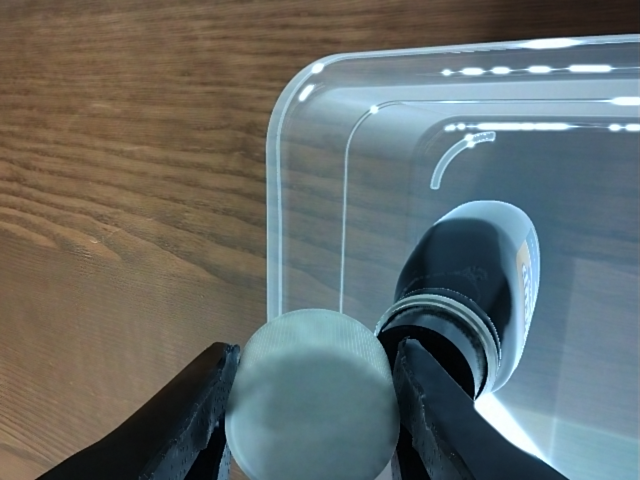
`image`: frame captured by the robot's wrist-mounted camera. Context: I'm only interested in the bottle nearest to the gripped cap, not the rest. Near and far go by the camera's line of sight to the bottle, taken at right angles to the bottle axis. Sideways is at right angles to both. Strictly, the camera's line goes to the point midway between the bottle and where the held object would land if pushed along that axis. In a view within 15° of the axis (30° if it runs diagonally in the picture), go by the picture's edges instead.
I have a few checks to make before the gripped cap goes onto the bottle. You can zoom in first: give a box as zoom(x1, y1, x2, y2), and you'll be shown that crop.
zoom(130, 140, 470, 480)
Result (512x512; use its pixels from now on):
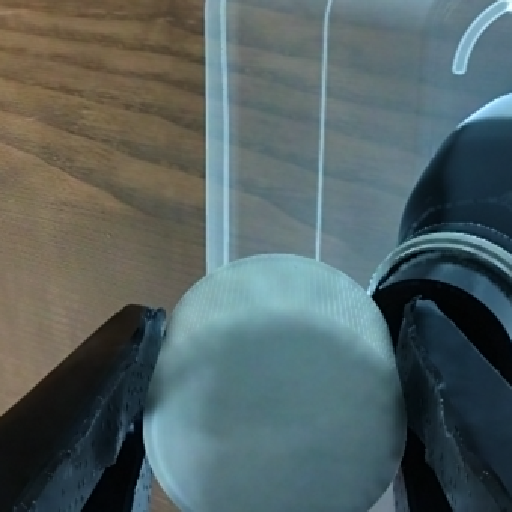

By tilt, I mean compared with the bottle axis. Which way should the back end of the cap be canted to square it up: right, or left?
It should be canted left.

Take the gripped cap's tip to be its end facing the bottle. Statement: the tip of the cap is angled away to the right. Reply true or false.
false
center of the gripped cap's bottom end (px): [276, 362]
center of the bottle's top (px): [429, 362]
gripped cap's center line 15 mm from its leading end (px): [274, 433]
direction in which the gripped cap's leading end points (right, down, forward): [0.00, -0.23, 0.97]
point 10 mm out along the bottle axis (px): [406, 396]

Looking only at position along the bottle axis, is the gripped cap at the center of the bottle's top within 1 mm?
no
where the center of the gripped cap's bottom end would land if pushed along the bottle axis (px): [334, 307]
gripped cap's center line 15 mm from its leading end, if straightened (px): [212, 423]
